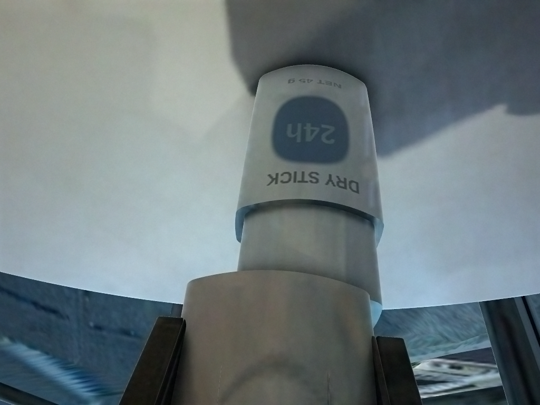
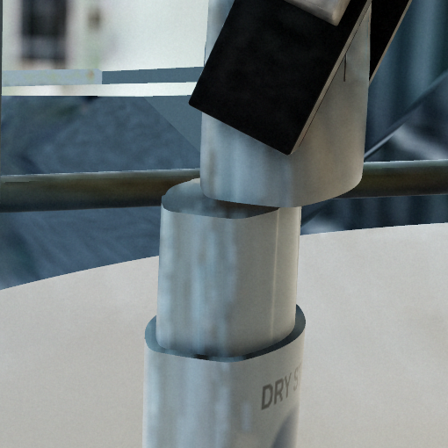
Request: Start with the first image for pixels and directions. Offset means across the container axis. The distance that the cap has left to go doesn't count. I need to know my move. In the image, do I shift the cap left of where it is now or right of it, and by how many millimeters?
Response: Right of it, 7.6 mm

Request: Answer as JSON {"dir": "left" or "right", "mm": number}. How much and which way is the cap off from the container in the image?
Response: {"dir": "left", "mm": 7.6}

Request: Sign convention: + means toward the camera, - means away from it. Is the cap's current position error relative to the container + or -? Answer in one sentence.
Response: The error is +.

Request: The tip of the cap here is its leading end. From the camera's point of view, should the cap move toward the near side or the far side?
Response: Toward the far side.

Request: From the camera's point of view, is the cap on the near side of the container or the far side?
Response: The near side.
